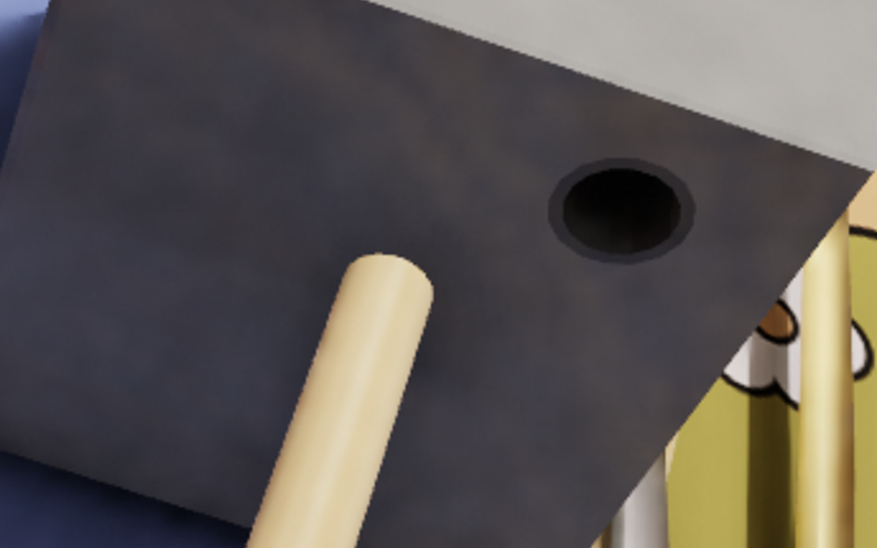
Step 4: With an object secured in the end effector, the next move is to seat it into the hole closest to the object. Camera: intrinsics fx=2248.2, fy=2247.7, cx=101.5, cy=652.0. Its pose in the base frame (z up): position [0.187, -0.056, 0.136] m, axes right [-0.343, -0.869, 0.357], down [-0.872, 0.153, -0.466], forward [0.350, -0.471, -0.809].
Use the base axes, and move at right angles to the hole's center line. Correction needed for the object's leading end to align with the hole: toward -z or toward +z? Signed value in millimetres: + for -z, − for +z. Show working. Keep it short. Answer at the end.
Move to the right ≈ 13.1 mm, along [-0.51, -0.76, 0.41]
Move away from the viewer ≈ 3.3 mm, along [-0.23, -0.34, -0.91]
z: 13.1 × 0.41 + 3.3 × -0.91 = 2.4 mm
Answer: -2.4

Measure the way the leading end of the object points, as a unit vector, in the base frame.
[0.77, -0.64, 0.04]

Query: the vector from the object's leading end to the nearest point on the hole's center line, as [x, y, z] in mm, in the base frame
[-7.4, -11.0, 2.4]

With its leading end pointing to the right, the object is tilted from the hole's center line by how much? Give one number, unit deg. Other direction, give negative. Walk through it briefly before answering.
Leading end at (391, 278)
10 mm back along its center line: (349, 401)
If it were straight, that would be at (368, 405)
The difference has a component of 19.5 px to the left
At about 17.7 px/mm, that's 19.5 / 17.7 = 1.1 mm
Its back end leans asin(1.1 / 10) = 6° that way, so its leading end points to the right
Answer: 6

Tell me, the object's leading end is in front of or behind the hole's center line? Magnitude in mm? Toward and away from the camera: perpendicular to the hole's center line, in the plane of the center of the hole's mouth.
in front, 3.3 mm

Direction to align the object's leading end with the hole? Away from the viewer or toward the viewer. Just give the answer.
away

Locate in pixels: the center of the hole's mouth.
(620, 212)

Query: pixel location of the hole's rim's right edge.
(680, 218)

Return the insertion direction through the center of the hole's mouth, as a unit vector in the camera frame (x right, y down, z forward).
[0.20, -0.81, 0.55]

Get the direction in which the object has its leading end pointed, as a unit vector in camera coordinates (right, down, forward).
[0.31, -0.79, 0.53]

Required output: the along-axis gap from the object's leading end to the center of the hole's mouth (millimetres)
11.0 mm

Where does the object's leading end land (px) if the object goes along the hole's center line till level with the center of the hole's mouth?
(413, 151)

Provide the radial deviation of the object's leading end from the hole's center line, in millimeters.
13.5 mm
